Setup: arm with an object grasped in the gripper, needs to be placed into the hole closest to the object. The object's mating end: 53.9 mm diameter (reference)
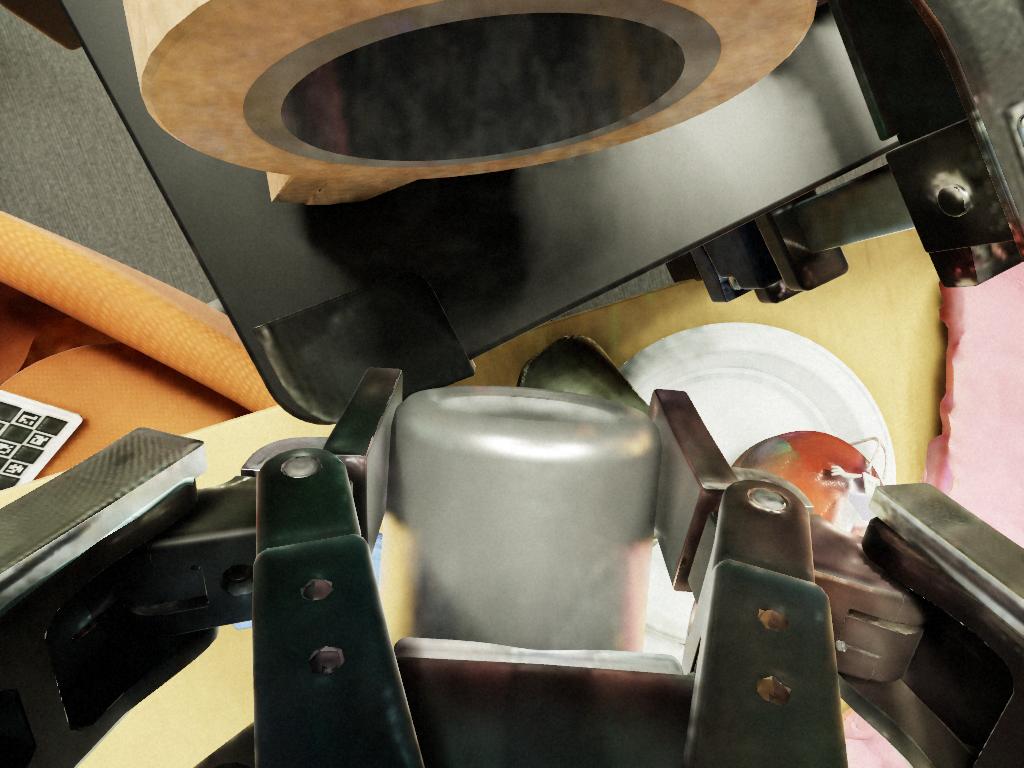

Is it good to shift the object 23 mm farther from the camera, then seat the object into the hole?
Not yet. That move goes the wrong way. Tilt the object's tail end 12 deg right, pivoting on its leading end. Shift the object 23 mm closer to the camera. Then push it straight in.

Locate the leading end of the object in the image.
[528, 401]

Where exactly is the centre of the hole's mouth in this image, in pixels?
[484, 107]

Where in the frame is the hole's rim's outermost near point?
[471, 18]

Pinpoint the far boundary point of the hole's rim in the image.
[491, 155]

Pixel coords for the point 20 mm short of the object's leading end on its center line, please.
[520, 498]

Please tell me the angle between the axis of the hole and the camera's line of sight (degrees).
73

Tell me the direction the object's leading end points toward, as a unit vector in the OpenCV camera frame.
[0.08, -0.99, -0.13]

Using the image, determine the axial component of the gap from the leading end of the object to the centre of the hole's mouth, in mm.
49

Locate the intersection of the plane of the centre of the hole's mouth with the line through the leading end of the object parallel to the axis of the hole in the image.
[494, 146]
